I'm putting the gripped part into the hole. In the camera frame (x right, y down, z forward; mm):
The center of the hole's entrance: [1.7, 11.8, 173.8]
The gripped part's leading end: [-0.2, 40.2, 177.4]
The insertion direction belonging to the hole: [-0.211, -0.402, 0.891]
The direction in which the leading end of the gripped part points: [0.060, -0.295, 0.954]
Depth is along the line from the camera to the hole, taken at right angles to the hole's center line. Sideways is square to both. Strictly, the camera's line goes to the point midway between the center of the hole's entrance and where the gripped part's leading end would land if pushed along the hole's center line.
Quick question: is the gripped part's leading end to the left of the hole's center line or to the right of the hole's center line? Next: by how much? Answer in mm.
12.2 mm left
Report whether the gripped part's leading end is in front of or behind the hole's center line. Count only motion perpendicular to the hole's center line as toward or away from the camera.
behind
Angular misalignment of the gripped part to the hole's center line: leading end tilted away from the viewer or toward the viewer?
away
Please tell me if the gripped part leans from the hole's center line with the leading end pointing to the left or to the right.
right
